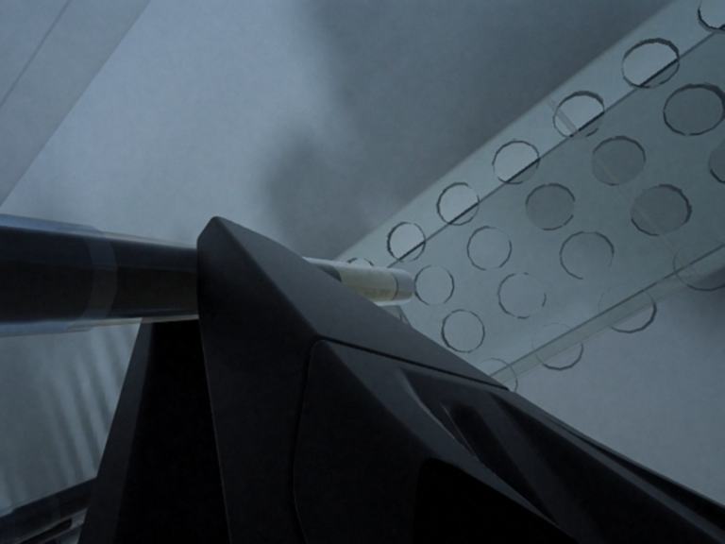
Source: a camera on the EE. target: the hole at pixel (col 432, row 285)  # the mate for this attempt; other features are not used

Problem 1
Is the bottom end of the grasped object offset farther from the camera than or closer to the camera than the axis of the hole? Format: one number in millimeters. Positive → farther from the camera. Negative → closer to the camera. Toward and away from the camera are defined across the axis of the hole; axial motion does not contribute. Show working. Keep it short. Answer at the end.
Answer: Leading end at (400, 286), hole at (432, 285)
Gap along the axis ≈ 10.6 mm
Pushed straight in, it lands at (412, 286)
Its miss has a component of 20.0 px farther from the camera
Scale that way ≈ 3.27 px/mm
Offset = 20.0 / 3.27 = 6.1 mm
Final answer: +6.1
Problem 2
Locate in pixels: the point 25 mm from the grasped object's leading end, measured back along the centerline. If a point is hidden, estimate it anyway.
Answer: (359, 285)
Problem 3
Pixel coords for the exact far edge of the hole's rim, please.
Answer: (413, 285)
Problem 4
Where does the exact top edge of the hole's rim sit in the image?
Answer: (432, 265)
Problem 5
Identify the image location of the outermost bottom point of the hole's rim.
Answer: (432, 305)
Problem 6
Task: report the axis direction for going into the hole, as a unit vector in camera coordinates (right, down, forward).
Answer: [0.44, 0.03, 0.90]
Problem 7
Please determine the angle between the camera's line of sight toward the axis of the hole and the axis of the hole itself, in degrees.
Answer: 17
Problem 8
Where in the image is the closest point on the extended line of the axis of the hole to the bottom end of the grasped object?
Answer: (421, 285)
